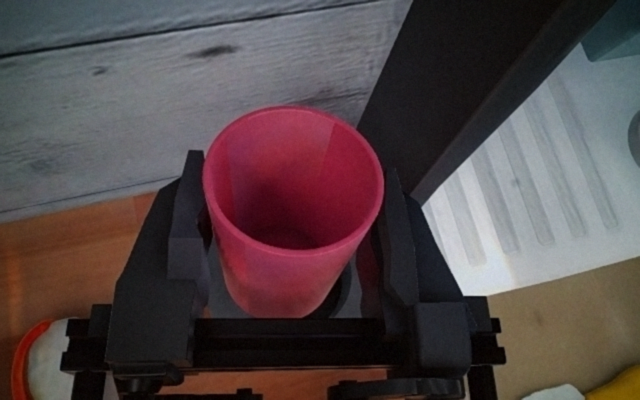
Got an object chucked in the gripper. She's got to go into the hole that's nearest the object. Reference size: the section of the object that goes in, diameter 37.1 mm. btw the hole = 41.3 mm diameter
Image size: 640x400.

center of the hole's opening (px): (295, 274)
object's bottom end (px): (278, 271)
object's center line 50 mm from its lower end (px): (293, 184)
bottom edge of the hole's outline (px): (295, 332)
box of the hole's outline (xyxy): [238, 219, 351, 332]
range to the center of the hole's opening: 19.1 cm
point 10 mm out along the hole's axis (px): (297, 270)
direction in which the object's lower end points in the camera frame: [-0.14, 0.52, 0.84]

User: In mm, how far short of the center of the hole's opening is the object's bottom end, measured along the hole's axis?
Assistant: Hard to tell when looking along the axis: roughly 18 to 38 mm. A look from the side would settle it.
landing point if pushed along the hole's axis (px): (276, 280)
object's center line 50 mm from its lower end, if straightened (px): (286, 241)

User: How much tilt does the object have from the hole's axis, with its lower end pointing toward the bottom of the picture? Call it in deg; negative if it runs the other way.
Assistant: +16

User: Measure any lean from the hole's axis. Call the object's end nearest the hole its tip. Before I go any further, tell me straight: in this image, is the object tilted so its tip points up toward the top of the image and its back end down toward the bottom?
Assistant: No

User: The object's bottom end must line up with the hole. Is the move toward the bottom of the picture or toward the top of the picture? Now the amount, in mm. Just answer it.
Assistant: up, 2.4 mm

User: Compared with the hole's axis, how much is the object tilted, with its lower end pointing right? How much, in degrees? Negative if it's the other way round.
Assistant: -2

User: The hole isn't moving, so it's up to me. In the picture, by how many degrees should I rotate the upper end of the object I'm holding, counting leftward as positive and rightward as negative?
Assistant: 2°

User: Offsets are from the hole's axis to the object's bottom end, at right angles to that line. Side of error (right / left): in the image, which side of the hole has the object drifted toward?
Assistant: Left
